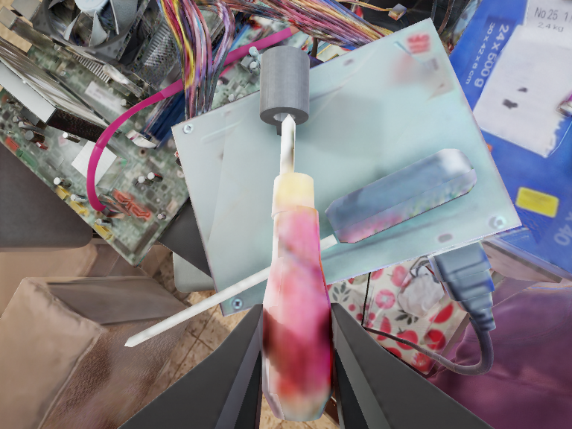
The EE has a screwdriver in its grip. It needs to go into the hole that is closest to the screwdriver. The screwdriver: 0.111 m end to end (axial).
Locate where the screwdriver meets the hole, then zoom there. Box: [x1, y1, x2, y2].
[240, 80, 350, 190]
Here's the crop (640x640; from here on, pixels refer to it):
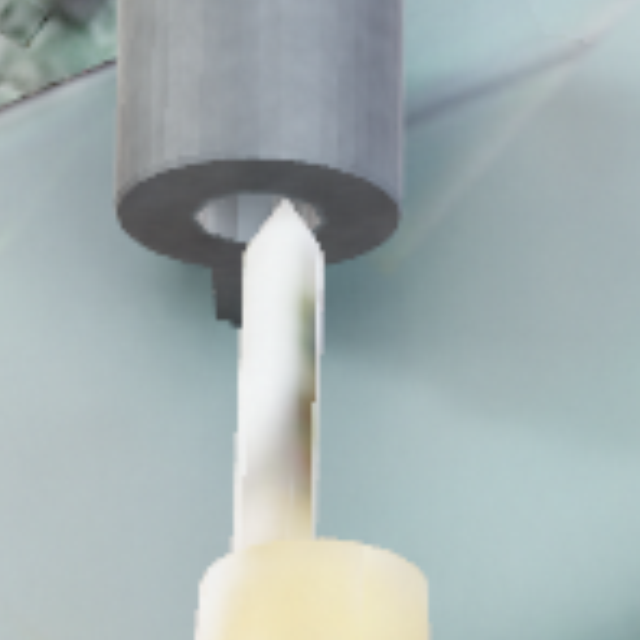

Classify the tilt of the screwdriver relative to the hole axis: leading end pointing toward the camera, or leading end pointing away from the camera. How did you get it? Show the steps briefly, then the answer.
If it were straight, the screwdriver would be seen about 67° from end-on
It's seen about 53° from end-on
Its back end leans 67 - 53 = 14° toward the camera, so its leading end points away from the camera
Answer: away

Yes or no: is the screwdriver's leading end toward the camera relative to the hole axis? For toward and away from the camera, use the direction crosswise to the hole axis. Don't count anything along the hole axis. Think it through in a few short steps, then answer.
Leading end at [285, 197], hole at [258, 219]
Gap along the axis ≈ 2.1 mm
Pushed straight in, it lands at [286, 168]
Its miss has a component of 50.8 px toward the camera
Scale that way ≈ 5.51 px/mm
Offset = 50.8 / 5.51 = 9.2 mm
Answer: yes

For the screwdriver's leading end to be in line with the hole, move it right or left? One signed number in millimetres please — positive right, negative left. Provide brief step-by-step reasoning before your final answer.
Leading end at [285, 197], hole at [258, 219]
Gap along the axis ≈ 2.1 mm
Pushed straight in, it lands at [286, 168]
Its miss has a component of 27.0 px right
Scale that way ≈ 13.39 px/mm
Offset = 27.0 / 13.39 = 2.0 mm
Answer: -2.0
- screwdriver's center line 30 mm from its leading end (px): [274, 573]
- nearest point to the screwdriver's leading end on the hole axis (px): [258, 245]
